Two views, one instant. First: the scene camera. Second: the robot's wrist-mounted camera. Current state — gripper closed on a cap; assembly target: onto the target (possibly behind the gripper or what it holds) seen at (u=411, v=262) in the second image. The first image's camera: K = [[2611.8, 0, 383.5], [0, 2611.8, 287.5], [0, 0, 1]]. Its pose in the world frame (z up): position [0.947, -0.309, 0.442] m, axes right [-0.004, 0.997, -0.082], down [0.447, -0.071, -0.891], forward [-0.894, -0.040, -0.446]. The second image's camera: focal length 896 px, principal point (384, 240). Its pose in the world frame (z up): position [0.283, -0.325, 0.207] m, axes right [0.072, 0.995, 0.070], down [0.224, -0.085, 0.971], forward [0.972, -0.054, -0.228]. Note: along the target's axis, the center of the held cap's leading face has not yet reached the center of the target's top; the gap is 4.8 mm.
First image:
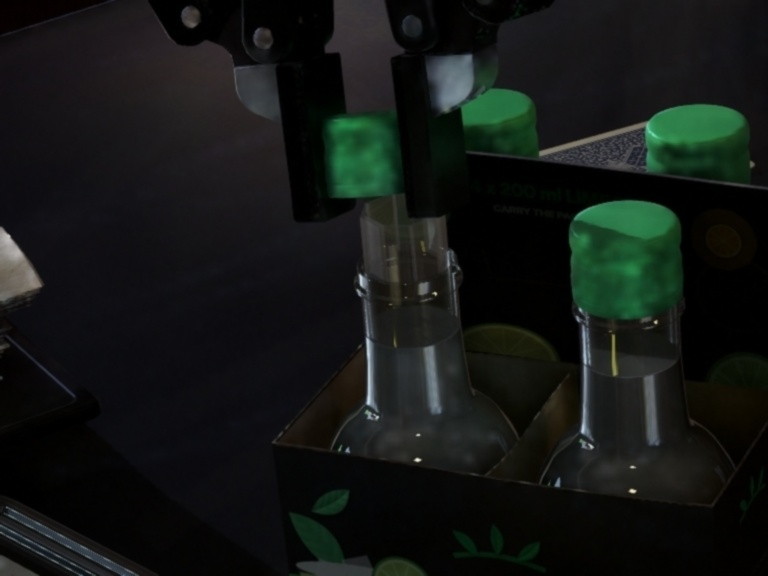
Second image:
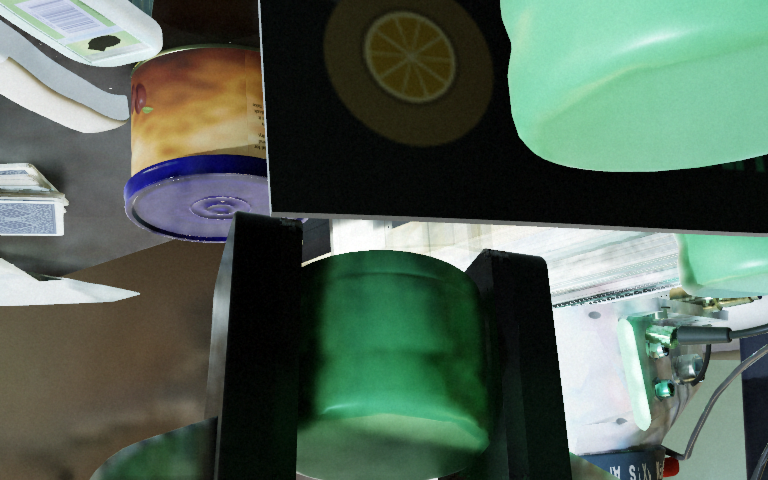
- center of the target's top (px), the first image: (402, 209)
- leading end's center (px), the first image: (381, 191)
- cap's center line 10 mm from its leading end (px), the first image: (377, 149)
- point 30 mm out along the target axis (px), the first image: (391, 91)
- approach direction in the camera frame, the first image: [0.08, 0.89, 0.45]
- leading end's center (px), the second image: (376, 304)
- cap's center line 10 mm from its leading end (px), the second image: (378, 380)
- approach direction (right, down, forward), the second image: [-0.07, -0.97, 0.23]
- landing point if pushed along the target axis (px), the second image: (374, 265)
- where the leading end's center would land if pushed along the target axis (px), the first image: (383, 210)
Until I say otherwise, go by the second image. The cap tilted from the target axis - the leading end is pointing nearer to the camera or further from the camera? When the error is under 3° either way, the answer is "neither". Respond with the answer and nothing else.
further
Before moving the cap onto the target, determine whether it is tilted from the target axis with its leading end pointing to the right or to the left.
right
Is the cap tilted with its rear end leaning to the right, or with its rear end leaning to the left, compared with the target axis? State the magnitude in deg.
2° left
